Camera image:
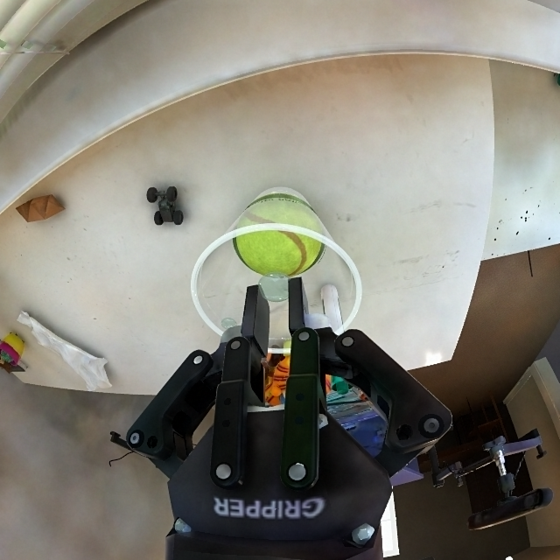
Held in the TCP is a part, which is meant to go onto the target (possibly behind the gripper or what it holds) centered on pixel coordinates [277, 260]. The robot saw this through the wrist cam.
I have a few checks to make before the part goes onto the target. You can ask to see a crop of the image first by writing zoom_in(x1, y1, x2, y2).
zoom_in(230, 230, 330, 330)
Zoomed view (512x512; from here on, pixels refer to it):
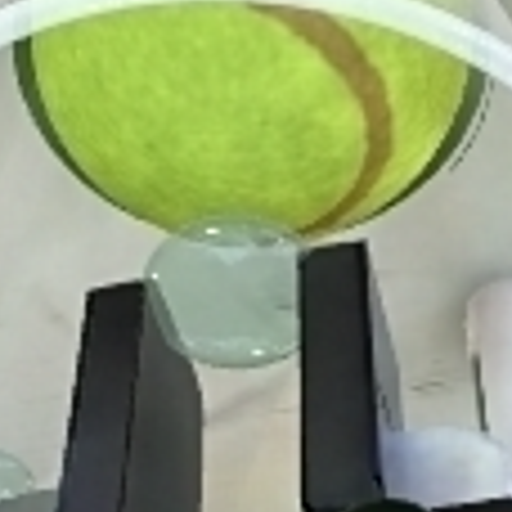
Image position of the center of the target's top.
(244, 155)
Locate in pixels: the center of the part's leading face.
(236, 276)
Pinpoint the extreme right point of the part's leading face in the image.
(326, 280)
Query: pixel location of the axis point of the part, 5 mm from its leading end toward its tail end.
(235, 306)
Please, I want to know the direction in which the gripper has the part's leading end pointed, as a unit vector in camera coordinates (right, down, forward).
[0.02, -0.65, 0.76]
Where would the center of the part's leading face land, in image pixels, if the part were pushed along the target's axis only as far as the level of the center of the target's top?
(244, 130)
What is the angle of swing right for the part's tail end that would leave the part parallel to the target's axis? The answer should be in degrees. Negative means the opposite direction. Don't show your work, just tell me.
-1
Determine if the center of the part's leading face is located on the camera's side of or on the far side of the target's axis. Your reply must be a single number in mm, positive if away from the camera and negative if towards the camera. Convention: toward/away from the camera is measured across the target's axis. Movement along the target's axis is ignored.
-3.9
